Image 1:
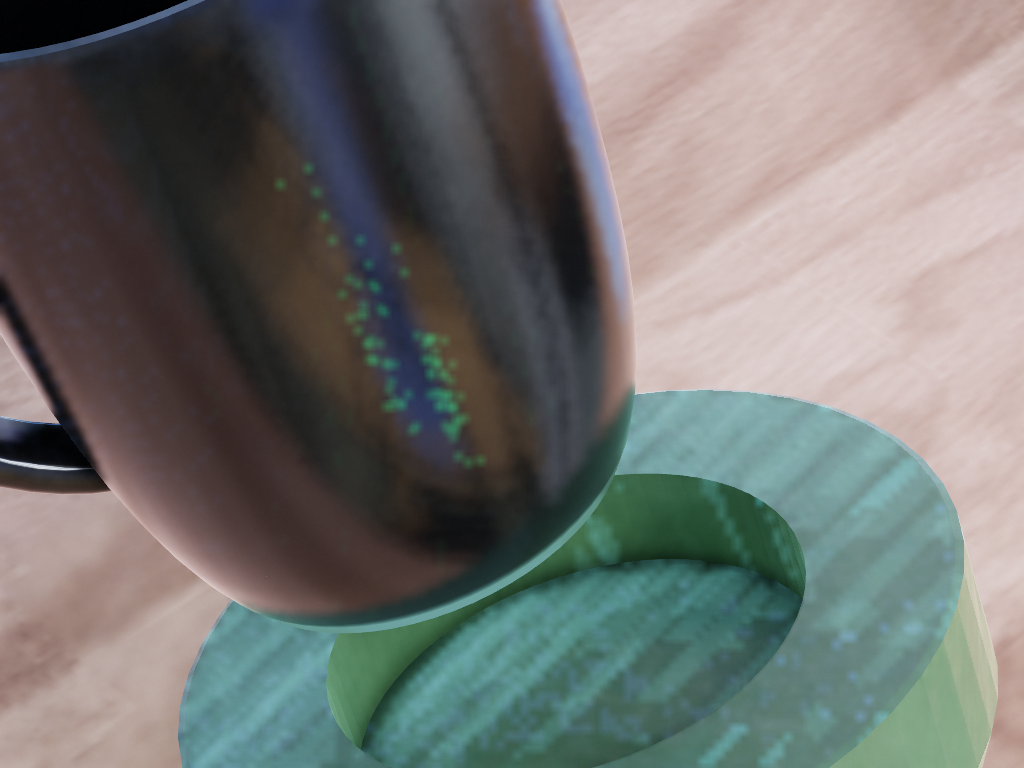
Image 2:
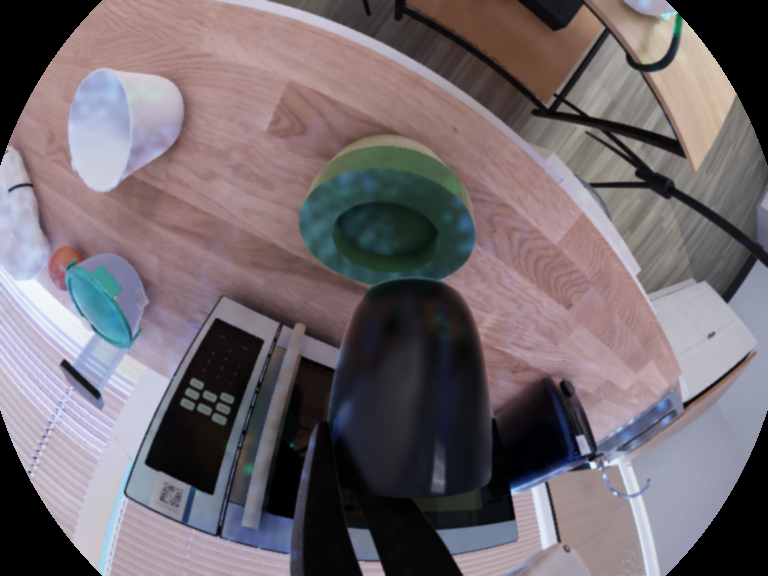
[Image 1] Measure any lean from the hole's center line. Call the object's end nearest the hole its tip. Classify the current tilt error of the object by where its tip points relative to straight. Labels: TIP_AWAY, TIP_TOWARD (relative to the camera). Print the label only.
TIP_AWAY

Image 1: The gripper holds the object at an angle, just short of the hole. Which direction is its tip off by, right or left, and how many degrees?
Right, 4 degrees

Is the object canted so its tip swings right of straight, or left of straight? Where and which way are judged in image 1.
Right

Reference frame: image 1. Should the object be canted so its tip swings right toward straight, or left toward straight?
Left

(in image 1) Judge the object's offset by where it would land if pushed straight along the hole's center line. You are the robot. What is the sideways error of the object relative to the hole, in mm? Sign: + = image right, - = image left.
-12.4 mm

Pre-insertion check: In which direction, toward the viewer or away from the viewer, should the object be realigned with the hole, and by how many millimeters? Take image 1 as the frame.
Away from the viewer, 16.9 mm

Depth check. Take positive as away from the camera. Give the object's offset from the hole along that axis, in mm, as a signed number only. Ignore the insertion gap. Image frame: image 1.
-16.9

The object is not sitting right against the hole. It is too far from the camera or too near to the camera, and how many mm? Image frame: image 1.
Too near to the camera, by 16.9 mm.
